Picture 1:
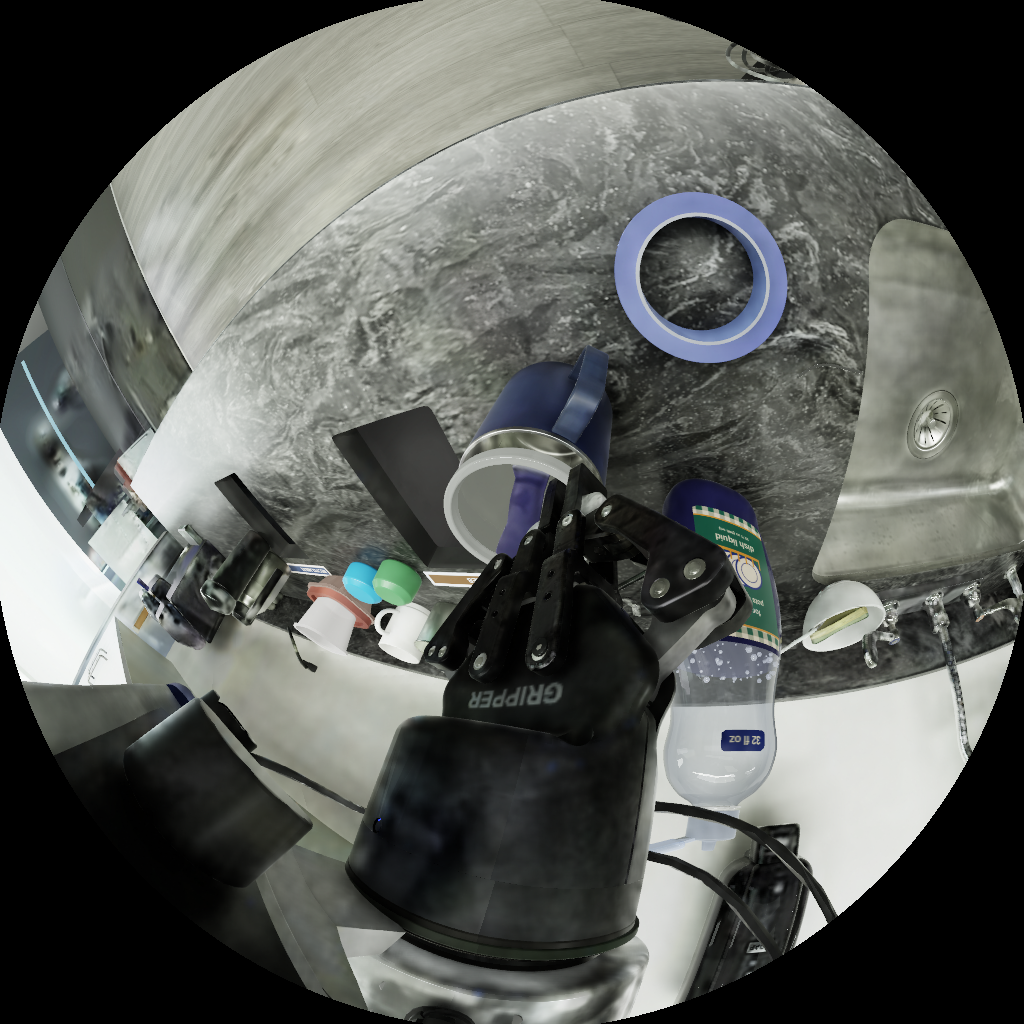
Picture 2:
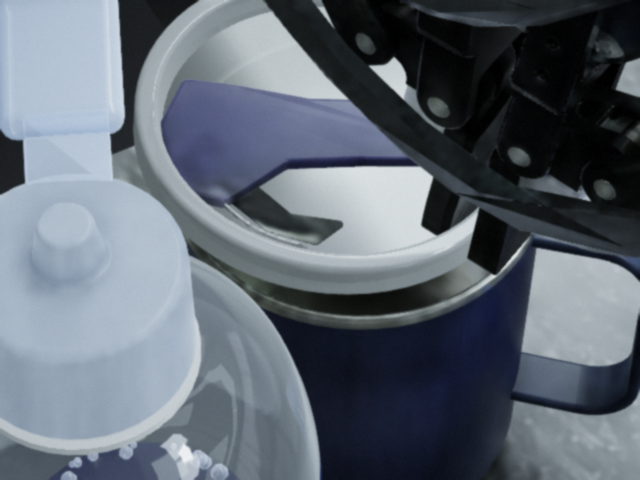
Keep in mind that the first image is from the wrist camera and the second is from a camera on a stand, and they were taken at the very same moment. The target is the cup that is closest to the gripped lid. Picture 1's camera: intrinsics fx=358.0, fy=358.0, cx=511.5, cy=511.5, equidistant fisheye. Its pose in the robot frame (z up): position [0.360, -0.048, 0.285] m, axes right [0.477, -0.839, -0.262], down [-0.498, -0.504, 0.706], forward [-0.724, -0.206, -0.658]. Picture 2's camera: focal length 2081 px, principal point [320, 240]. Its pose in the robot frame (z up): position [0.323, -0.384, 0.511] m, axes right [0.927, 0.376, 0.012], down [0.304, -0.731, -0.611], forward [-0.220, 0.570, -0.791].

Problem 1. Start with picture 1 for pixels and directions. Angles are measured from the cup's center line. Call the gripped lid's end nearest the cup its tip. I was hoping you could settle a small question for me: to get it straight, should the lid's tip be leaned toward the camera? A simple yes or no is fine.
Yes

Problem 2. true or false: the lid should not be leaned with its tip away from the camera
true

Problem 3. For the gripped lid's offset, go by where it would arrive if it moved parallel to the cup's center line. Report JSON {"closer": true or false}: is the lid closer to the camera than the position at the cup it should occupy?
{"closer": false}
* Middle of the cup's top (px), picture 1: [528, 493]
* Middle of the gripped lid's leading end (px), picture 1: [522, 515]
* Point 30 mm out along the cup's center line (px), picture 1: [515, 531]
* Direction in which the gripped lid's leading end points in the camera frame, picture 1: [0.25, -0.65, 0.72]
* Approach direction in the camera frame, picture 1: [0.26, -0.71, 0.66]
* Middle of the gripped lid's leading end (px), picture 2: [331, 135]
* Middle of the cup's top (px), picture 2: [357, 168]
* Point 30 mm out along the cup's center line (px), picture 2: [361, 82]
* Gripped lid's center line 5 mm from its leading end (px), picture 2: [334, 120]
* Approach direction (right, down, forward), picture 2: [-0.01, 0.61, 0.79]
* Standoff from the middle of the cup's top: 12 mm
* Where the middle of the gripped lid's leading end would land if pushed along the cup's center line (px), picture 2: [330, 169]
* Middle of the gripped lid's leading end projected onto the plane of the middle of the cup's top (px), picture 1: [527, 500]

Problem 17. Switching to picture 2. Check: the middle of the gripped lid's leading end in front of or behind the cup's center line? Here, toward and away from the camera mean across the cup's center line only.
In front

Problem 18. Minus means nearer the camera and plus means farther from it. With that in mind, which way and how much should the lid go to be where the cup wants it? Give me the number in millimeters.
+1 mm

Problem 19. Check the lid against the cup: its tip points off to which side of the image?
Left

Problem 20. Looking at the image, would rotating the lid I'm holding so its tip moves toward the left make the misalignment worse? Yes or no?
Yes
